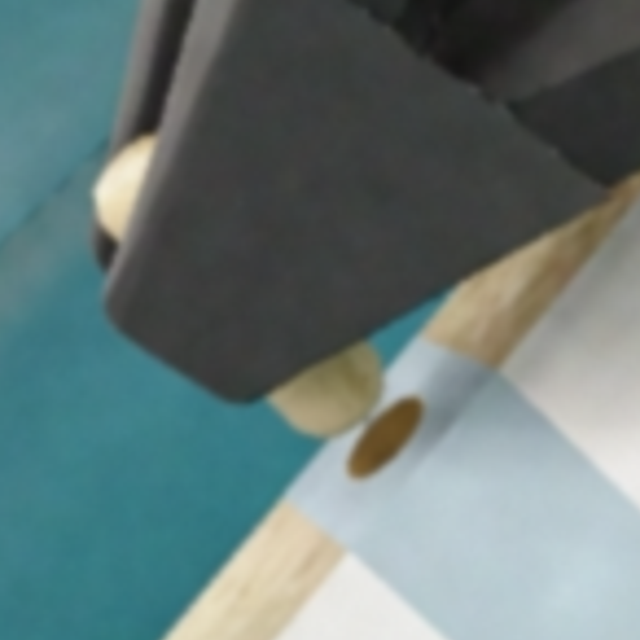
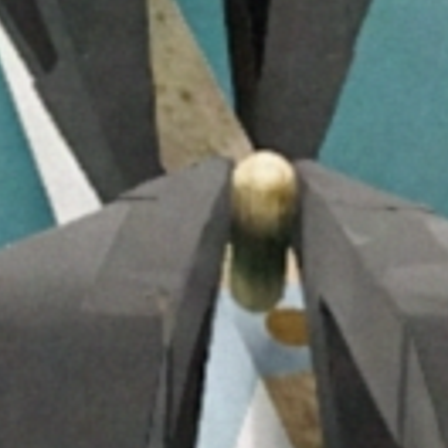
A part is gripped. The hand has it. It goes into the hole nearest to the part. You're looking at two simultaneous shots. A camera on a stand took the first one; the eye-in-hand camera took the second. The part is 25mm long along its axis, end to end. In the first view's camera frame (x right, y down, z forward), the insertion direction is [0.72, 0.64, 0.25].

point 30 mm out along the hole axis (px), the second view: [342, 164]

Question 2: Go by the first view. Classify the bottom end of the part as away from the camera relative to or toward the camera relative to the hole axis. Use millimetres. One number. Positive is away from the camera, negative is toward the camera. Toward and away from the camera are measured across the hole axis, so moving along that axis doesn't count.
-6.7
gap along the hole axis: 6.8 mm
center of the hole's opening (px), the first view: [384, 437]
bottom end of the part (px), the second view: [256, 296]

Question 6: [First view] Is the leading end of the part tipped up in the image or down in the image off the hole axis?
down
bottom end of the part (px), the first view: [347, 402]
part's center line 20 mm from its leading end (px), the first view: [176, 216]

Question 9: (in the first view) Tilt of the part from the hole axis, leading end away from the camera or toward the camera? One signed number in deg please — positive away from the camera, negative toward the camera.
11

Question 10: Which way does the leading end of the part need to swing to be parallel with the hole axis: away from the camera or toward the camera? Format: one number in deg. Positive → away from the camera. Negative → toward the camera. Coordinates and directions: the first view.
-11
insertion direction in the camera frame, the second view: [-0.19, 0.74, 0.65]
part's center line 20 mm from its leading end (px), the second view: [263, 198]
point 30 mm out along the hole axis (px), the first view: [91, 182]
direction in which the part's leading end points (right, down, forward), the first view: [0.61, 0.67, 0.42]
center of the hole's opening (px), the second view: [291, 326]
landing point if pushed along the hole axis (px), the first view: [413, 460]
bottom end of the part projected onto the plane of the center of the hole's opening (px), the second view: [247, 330]
